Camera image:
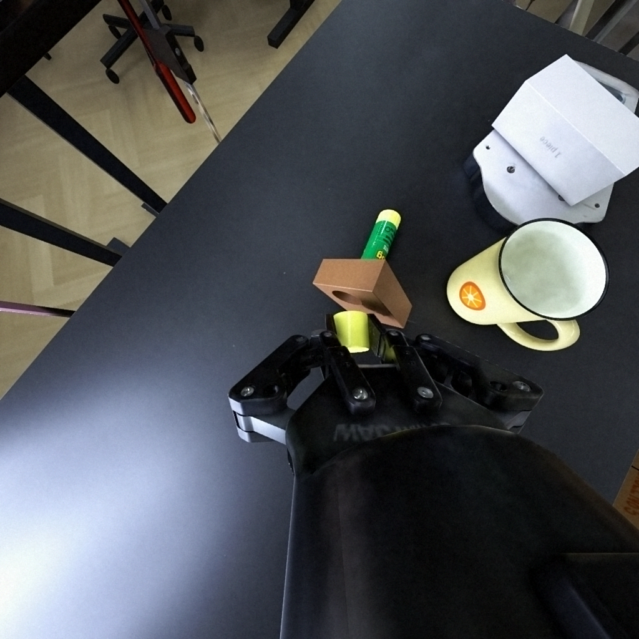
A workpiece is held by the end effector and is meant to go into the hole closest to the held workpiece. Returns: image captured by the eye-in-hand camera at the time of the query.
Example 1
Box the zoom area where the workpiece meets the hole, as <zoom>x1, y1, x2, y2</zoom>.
<zoom>310, 270, 430, 390</zoom>
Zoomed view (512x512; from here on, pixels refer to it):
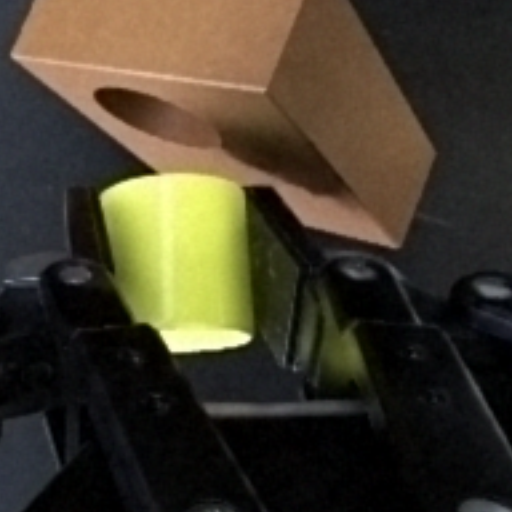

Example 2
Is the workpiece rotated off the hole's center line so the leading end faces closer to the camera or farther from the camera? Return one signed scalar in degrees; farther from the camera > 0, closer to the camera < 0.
10

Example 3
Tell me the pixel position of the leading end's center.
(170, 198)

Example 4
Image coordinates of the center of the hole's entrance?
(156, 118)

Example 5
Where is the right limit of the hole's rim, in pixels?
(220, 144)

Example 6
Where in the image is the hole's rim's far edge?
(151, 135)

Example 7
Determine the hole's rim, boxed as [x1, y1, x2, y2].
[93, 86, 221, 148]

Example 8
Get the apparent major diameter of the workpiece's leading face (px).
146

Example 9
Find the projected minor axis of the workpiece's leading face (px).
46

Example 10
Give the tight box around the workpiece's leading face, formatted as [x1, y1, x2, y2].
[98, 173, 244, 220]

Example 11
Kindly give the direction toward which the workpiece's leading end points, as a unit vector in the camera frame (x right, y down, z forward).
[0.00, -0.95, 0.31]

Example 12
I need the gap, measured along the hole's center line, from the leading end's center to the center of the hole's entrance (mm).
19.0

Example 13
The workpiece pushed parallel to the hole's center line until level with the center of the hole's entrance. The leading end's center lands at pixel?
(203, 117)

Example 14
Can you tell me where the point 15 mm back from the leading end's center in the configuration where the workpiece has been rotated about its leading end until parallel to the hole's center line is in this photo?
(143, 264)
